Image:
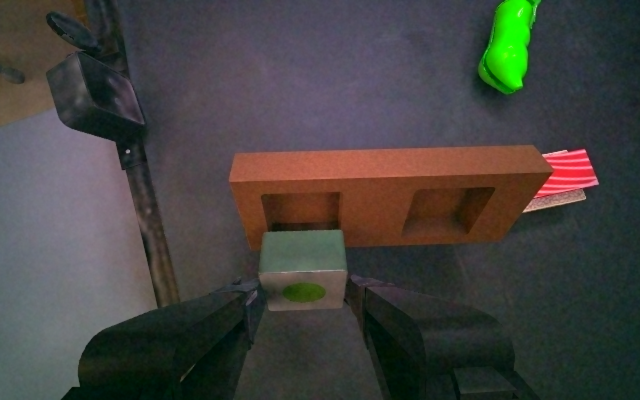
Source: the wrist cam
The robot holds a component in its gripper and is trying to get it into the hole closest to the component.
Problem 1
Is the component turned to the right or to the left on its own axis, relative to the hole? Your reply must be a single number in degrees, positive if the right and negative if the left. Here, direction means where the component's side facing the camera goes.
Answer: 0
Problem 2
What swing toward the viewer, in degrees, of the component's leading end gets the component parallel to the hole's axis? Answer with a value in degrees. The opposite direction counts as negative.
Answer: 1
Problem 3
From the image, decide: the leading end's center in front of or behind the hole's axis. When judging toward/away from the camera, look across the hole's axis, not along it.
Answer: behind
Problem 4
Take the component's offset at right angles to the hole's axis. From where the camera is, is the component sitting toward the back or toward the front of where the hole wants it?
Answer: back
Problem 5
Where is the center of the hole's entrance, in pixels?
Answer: [303, 219]
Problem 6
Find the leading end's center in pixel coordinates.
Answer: [304, 252]
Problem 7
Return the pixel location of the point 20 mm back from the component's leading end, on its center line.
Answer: [304, 289]
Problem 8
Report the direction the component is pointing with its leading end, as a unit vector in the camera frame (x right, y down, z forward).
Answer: [-0.04, -0.73, 0.68]
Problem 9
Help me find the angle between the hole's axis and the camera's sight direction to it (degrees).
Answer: 51°
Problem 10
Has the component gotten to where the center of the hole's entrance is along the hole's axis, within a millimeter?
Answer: no
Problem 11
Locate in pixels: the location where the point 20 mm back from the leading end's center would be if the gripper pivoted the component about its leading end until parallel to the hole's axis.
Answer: [304, 290]
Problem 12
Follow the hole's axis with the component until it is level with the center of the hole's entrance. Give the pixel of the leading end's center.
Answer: [304, 231]
